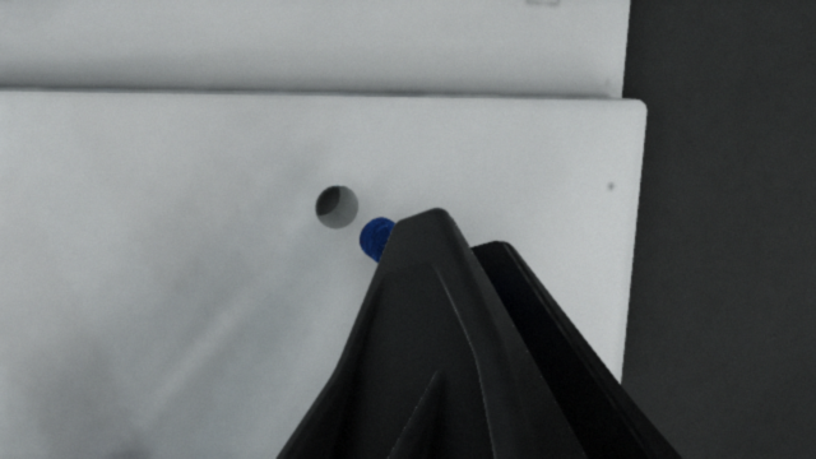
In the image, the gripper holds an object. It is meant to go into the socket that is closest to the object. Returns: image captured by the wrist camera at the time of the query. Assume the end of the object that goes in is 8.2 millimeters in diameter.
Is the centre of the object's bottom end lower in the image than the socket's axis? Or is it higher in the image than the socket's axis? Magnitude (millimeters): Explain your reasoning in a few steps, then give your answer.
Leading end at (377, 236), socket at (337, 207)
Gap along the axis ≈ 14.5 mm
Pushed straight in, it lands at (355, 221)
Its miss has a component of 15.5 px toward the bottom of the picture
Scale that way ≈ 4.71 px/mm
Offset = 15.5 / 4.71 = 3.3 mm
=> 3.3 mm lower
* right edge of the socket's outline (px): (358, 205)
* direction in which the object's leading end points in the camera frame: [-0.46, -0.28, 0.85]
